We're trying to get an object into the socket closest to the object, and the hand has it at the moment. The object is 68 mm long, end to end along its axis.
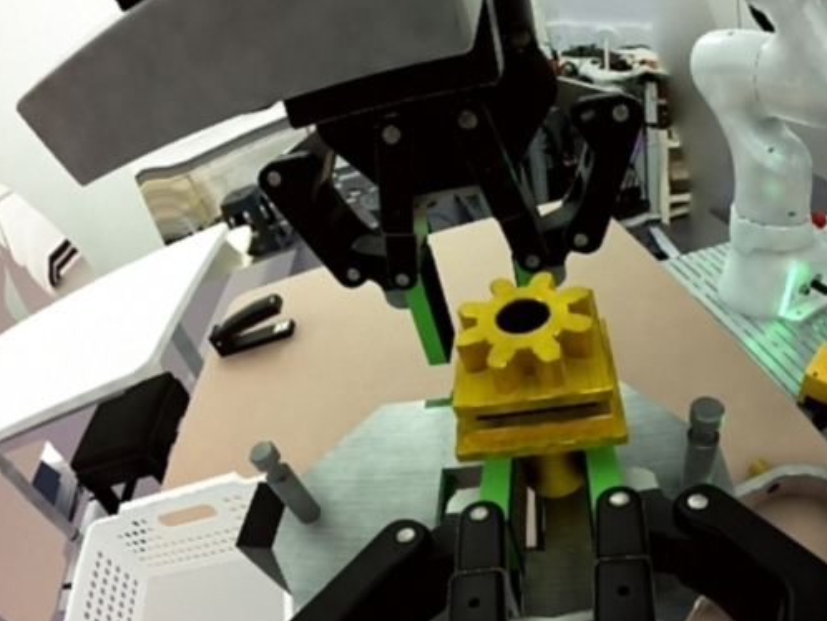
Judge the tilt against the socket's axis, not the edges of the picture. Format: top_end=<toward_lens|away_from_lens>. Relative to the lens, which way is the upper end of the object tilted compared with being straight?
top_end=toward_lens

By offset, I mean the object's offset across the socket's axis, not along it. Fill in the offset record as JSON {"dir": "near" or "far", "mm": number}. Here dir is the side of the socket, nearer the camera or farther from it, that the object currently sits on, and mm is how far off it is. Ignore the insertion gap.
{"dir": "far", "mm": 3.5}

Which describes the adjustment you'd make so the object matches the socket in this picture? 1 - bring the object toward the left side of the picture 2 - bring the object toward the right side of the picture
1

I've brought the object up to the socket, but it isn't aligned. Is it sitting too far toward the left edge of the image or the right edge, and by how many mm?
The right edge, 24.8 mm

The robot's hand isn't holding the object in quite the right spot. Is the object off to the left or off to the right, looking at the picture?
It's off to the right.
